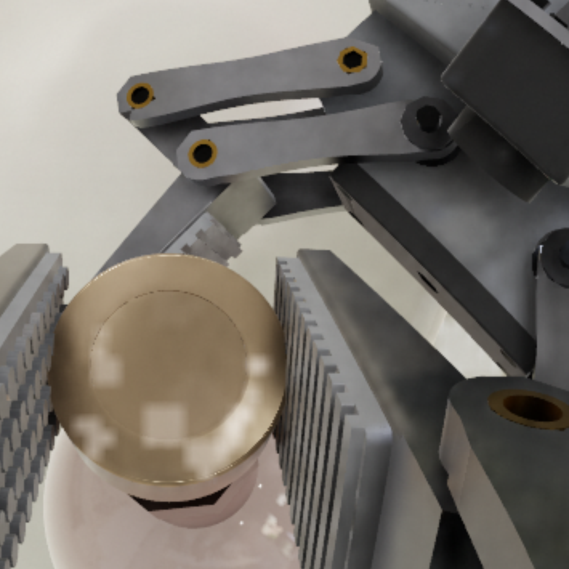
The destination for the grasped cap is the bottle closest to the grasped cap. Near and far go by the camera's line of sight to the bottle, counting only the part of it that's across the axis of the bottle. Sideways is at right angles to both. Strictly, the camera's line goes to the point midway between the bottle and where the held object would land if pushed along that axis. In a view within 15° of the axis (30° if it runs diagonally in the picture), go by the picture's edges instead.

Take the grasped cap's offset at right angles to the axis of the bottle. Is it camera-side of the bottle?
No.
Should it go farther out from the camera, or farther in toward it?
Farther in toward the camera, 3.2 mm.
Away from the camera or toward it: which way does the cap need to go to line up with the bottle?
toward
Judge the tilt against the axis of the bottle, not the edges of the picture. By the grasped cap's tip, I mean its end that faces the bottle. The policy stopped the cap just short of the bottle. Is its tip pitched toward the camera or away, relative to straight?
Its tip is pitched away from the camera.
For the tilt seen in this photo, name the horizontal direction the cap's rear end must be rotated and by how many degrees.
Left, 6°
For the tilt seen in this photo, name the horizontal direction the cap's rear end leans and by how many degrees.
Right, 6°
